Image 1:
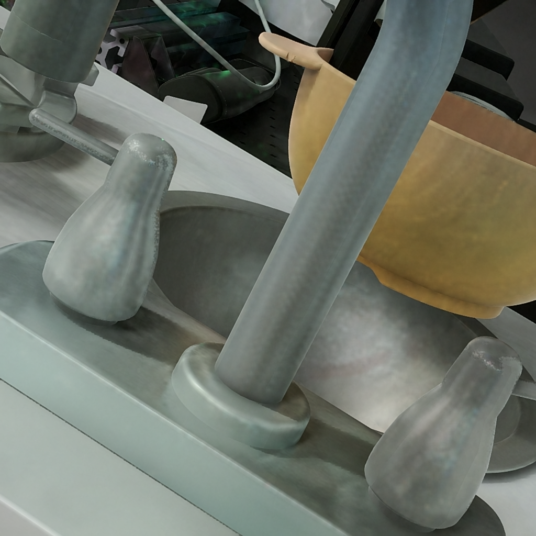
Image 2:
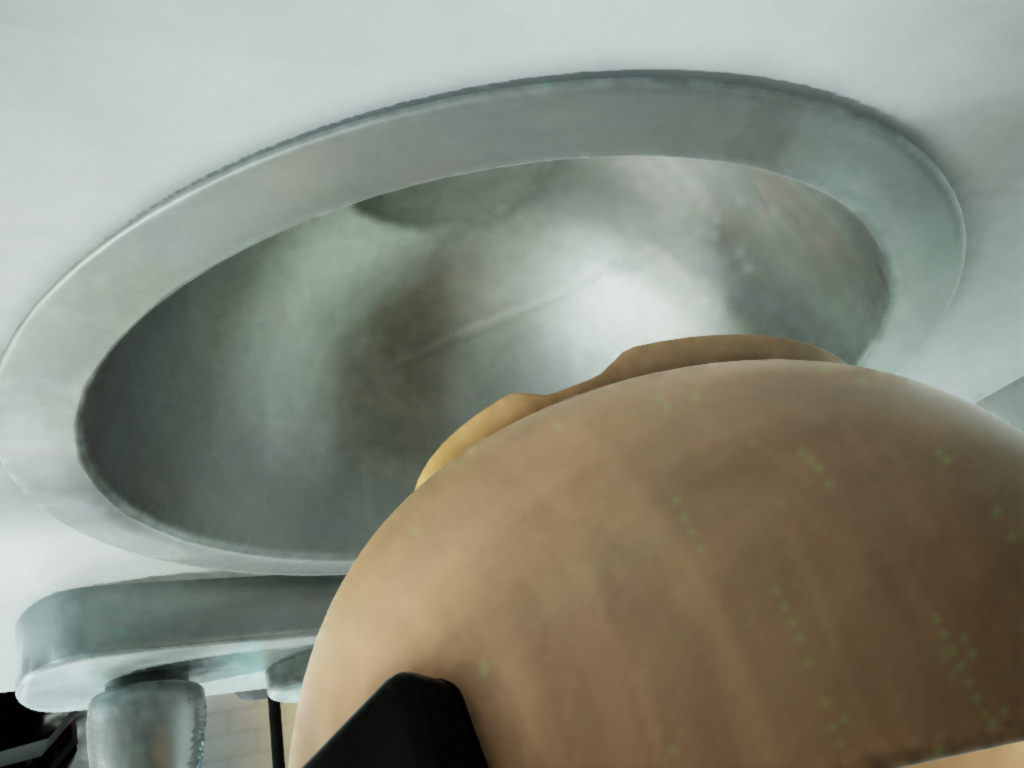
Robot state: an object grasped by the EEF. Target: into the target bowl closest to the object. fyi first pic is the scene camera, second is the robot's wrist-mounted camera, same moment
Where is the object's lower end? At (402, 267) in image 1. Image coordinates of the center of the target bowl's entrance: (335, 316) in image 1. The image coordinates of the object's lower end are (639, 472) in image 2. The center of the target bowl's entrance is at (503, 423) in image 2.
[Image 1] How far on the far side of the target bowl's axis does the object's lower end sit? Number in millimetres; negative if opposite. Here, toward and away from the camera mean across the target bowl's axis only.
20.8
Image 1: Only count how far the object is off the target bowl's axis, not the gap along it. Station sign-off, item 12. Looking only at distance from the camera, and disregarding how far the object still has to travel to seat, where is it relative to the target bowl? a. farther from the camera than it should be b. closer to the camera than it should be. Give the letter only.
a
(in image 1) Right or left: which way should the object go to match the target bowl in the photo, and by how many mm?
Left, 12.1 mm
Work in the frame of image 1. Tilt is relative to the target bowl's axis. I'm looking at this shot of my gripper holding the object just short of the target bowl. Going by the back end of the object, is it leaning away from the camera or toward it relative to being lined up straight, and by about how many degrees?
Away from the camera, 6°
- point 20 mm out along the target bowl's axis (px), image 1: (361, 268)
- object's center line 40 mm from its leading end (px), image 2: (716, 721)
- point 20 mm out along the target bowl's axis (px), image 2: (526, 524)
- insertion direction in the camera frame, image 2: [-0.20, -0.87, 0.45]
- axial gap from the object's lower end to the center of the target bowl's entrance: 20.1 mm
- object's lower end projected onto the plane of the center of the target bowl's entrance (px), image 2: (608, 367)
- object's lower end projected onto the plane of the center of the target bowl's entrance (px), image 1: (376, 314)
